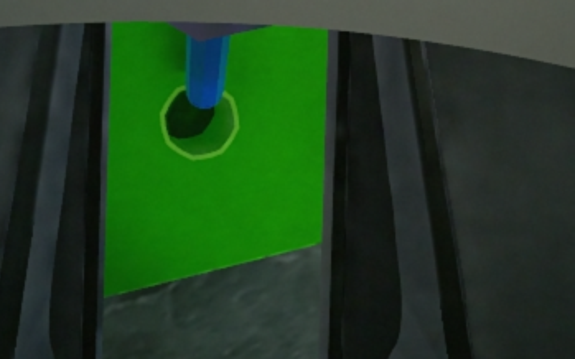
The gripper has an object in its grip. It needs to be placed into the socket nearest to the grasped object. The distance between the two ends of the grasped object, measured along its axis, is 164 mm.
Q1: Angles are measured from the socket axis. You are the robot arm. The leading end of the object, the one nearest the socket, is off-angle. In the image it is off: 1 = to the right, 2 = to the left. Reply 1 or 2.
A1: 1

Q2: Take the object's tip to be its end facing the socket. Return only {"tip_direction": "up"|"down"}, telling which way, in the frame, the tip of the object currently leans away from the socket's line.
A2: {"tip_direction": "down"}

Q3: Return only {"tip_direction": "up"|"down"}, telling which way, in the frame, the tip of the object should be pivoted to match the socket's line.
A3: {"tip_direction": "up"}

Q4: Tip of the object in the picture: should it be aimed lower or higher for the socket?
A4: higher

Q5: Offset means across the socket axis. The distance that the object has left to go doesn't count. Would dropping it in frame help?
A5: Yes

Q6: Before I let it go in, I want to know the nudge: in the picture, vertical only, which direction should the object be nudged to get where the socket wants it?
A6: Down

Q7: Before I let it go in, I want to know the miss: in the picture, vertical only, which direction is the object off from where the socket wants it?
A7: Up
